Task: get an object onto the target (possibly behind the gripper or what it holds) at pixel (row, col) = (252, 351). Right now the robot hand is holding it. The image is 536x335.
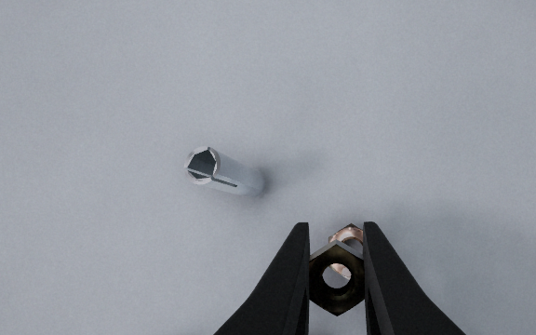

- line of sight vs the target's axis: 5 degrees
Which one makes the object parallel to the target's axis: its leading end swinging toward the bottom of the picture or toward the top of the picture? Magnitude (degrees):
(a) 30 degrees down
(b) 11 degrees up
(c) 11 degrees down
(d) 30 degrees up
c
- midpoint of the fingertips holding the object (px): (336, 240)
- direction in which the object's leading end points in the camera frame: [0.01, 0.17, 0.99]
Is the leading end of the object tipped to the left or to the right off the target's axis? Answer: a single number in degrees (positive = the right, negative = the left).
-6
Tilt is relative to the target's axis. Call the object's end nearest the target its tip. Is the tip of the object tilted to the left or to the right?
The tip is tilted to the left.
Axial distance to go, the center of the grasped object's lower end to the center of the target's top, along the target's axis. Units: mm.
Can't tell exactly from nearly end-on: roughly 21 to 37 mm. A look from the side would help.
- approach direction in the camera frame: [0.11, 0.35, 0.93]
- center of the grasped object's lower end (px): (336, 272)
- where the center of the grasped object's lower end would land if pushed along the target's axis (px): (345, 263)
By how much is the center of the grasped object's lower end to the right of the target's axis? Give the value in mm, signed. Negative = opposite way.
-2.3
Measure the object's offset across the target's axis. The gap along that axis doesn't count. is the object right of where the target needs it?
no
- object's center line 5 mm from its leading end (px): (336, 277)
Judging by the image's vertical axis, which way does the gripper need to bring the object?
Up
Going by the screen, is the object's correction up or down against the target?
The correction is up on the screen.
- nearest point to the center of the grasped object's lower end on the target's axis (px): (345, 257)
